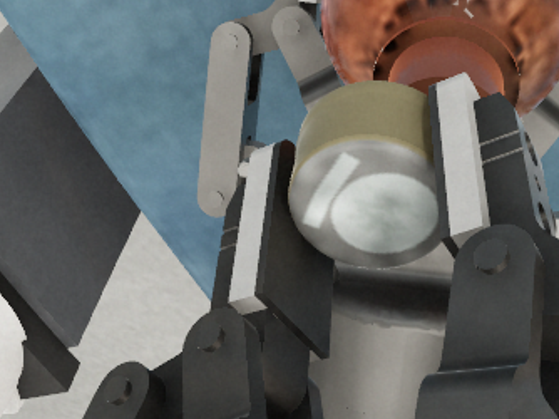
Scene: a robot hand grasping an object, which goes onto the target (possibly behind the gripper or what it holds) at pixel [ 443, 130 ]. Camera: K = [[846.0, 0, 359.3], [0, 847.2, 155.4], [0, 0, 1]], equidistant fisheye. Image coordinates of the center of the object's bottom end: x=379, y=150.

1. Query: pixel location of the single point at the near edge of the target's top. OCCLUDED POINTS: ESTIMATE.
x=450, y=76
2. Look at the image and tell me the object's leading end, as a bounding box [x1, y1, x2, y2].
[299, 79, 461, 213]
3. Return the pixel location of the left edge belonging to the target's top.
x=380, y=123
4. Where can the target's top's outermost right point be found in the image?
x=505, y=137
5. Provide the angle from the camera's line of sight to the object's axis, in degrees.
36 degrees
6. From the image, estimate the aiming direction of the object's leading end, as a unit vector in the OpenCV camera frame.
[0.10, -0.58, 0.81]
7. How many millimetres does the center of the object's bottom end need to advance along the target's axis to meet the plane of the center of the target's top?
11.1 mm
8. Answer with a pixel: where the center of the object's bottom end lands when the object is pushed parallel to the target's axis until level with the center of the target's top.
x=385, y=117
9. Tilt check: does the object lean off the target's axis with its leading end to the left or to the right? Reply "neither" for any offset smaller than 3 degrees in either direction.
neither
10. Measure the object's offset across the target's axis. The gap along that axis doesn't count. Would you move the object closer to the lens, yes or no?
No
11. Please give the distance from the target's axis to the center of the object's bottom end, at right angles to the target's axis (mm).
11.9 mm
